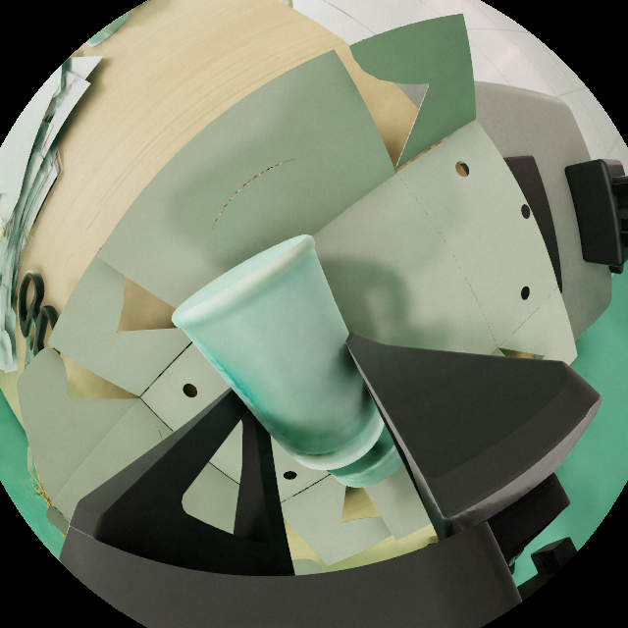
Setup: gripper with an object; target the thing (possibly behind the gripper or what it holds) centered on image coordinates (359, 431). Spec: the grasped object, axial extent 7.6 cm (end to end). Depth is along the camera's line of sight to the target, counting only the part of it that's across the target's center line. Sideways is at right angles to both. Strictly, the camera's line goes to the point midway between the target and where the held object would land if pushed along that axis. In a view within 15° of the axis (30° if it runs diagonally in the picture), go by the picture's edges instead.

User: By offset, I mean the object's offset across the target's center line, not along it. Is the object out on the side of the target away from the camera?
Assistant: No
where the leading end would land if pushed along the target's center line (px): (353, 441)
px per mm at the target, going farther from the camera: 1.2
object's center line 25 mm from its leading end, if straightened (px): (297, 388)
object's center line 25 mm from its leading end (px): (309, 387)
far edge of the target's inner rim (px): (340, 413)
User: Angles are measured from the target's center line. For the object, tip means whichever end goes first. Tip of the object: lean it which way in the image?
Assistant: Right
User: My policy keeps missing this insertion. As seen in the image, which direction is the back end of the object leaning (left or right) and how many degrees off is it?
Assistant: Right, 9 degrees
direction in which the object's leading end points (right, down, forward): [0.43, 0.82, 0.38]
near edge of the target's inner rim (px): (386, 453)
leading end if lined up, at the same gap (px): (341, 412)
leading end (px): (333, 424)
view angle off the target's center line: 51°
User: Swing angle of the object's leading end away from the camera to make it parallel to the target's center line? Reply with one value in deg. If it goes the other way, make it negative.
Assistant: -14
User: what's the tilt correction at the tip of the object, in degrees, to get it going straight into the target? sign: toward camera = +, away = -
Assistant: +14°
